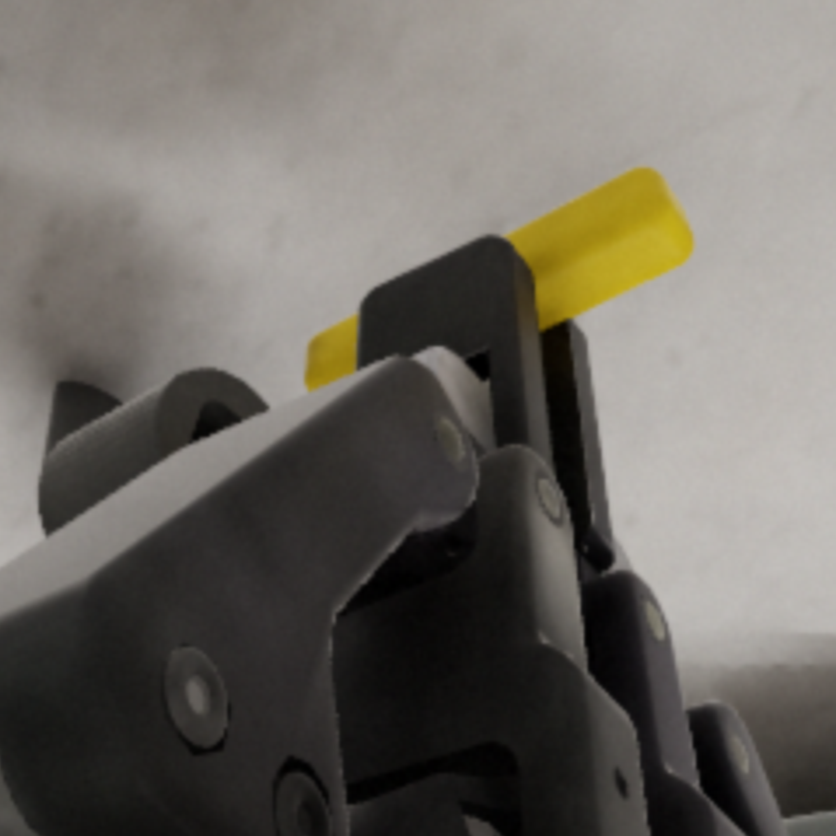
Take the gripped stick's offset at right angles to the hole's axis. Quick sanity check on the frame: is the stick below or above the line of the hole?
Above
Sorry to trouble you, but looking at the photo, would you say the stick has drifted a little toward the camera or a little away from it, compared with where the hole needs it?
away
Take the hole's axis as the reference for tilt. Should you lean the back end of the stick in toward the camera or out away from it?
toward
